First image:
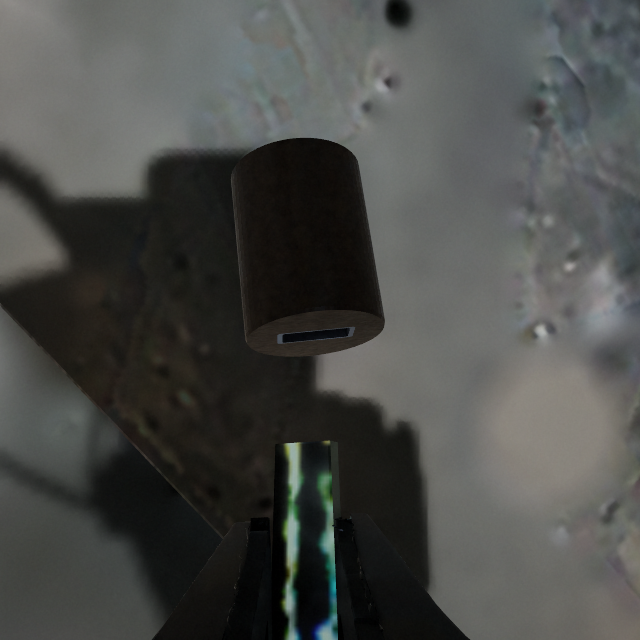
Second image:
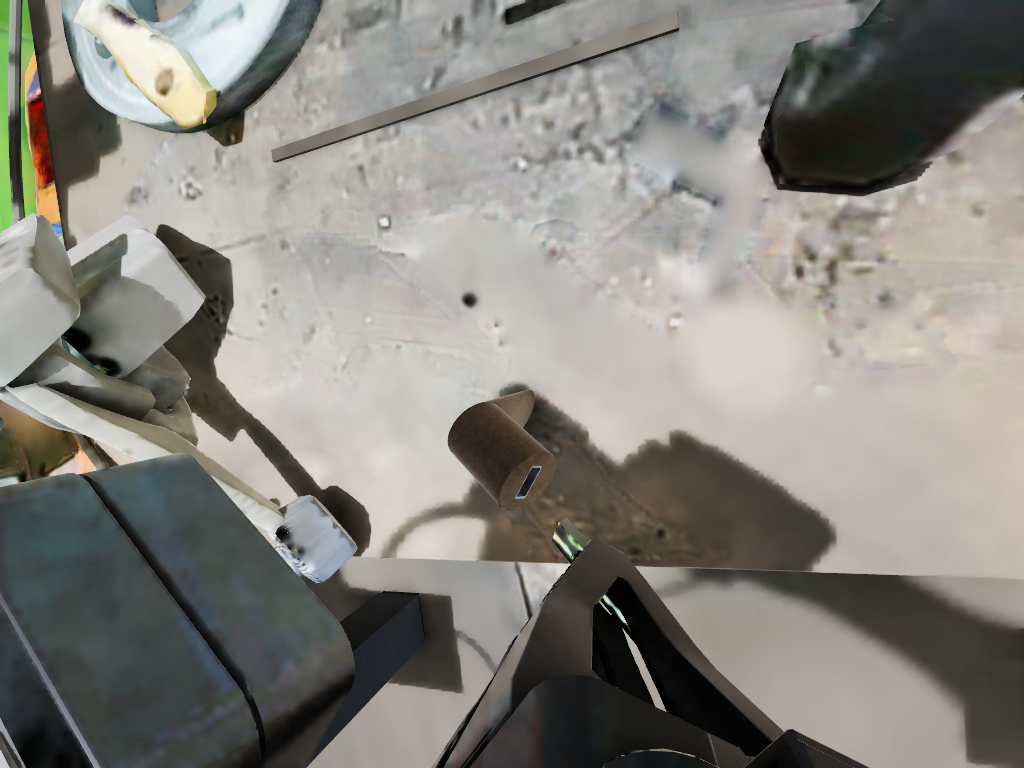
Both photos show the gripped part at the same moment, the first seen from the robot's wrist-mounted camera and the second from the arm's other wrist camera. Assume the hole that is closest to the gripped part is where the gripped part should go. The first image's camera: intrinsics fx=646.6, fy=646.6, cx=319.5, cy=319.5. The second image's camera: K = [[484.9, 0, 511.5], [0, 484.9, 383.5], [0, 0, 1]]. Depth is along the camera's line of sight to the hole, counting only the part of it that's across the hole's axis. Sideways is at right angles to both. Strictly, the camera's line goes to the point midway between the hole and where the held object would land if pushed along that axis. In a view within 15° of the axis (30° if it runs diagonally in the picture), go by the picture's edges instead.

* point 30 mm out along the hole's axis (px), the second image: x=593, y=547
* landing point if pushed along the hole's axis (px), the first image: x=294, y=337
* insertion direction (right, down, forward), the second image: [-0.60, -0.49, 0.64]
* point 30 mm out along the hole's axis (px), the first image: x=339, y=519
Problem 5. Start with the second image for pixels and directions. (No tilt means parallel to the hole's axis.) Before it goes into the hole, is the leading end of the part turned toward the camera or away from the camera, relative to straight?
toward
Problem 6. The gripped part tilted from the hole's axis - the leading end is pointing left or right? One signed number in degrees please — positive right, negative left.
4
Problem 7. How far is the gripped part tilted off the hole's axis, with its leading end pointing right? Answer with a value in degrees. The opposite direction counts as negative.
4
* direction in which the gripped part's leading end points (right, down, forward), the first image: [-0.01, -0.96, 0.29]
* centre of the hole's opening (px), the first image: x=315, y=335
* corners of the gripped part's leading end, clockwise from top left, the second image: x=558, y=522, x=567, y=516, x=560, y=534, x=551, y=540
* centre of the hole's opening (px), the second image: x=528, y=482
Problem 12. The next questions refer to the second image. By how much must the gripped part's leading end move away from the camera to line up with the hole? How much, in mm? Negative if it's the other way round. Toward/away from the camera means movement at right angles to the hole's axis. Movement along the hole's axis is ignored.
-2
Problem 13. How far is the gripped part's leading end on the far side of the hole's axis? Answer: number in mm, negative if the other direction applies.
2
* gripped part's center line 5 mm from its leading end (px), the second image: x=569, y=541
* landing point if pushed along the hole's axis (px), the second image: x=523, y=491
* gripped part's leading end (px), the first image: x=306, y=442
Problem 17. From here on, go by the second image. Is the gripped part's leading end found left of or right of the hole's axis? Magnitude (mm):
3 mm left
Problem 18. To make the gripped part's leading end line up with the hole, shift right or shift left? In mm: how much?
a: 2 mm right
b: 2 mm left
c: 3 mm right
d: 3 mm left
c
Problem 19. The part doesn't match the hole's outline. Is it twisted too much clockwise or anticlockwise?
anticlockwise
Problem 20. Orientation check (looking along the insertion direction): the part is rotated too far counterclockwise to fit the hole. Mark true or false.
True
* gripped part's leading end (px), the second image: x=559, y=528
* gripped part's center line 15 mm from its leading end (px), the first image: x=307, y=542
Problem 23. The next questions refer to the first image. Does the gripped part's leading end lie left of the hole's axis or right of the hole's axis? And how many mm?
4 mm left
